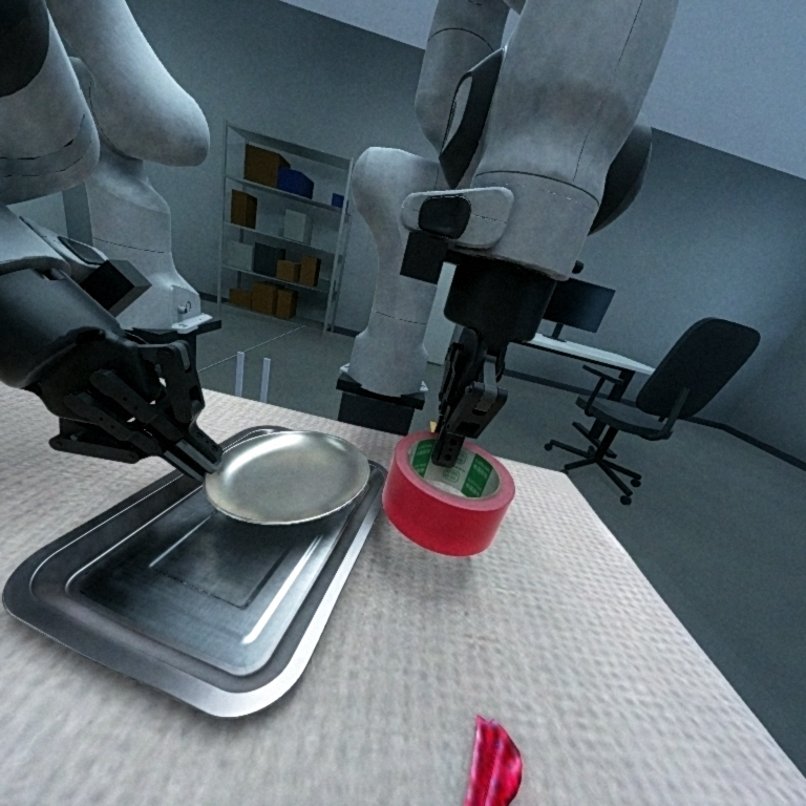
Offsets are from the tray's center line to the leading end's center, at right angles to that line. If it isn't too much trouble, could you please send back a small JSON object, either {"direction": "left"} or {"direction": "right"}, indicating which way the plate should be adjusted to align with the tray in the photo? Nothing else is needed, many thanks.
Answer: {"direction": "left"}

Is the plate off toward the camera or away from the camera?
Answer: away from the camera

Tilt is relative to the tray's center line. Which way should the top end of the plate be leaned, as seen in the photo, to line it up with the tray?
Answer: Right

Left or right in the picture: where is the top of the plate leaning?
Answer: Left
